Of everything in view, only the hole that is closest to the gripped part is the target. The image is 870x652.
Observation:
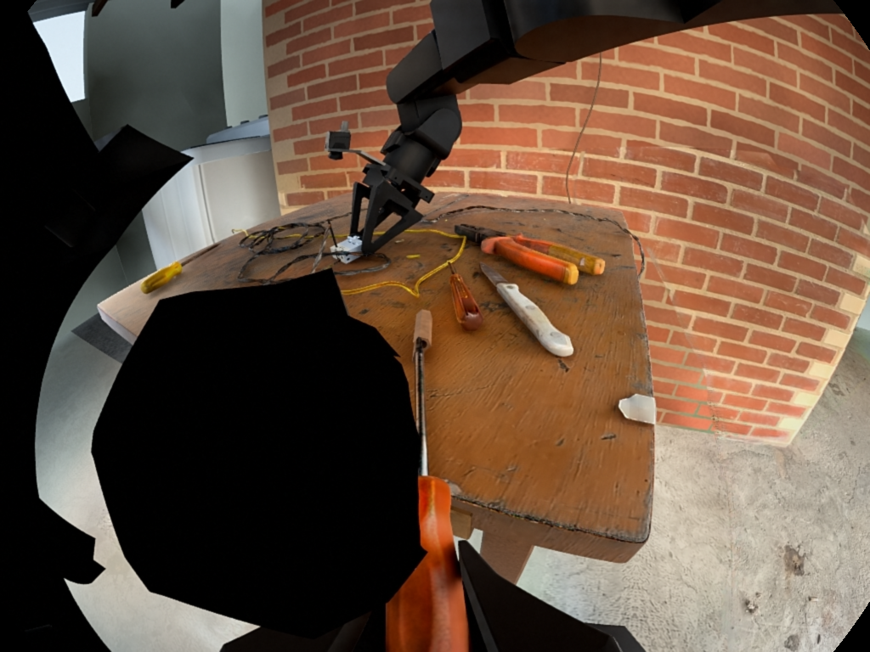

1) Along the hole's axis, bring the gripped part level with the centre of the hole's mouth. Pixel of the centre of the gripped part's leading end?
[419, 334]

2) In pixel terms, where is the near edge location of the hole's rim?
[422, 340]

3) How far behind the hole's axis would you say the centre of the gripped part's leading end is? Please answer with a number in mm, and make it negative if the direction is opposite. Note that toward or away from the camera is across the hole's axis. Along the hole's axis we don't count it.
-7.3

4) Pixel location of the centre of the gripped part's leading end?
[418, 337]

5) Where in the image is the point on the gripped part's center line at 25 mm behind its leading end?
[419, 361]

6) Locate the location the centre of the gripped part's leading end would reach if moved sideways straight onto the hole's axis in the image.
[421, 347]

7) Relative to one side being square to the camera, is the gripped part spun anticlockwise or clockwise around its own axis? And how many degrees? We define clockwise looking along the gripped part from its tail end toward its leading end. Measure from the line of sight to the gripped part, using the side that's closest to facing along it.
Unclear from this view: somewhere between 22 degrees clockwise and 12 degrees anticlockwise. I'd look again from closer, or from another side.

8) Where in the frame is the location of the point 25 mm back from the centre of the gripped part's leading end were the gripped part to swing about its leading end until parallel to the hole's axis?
[416, 361]

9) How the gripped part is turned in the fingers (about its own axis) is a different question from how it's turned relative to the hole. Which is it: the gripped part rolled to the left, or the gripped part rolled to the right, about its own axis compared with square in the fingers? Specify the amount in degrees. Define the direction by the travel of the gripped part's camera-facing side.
Can't tell exactly from this view: somewhere between 26 degrees left and 8 degrees right. I'd look again from closer, or from another side.

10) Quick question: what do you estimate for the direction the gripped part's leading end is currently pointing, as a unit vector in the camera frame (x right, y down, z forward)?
[-0.05, -0.53, 0.84]

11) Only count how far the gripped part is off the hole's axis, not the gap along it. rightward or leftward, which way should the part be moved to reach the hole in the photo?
rightward

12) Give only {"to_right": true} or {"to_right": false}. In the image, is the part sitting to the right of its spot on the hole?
{"to_right": false}

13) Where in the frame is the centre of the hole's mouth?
[422, 344]

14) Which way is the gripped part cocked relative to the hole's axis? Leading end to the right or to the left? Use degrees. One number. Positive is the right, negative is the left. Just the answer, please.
-4

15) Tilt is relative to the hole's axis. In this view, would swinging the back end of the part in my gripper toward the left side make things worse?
No

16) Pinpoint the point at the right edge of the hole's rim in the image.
[427, 344]

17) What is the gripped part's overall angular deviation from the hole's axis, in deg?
4
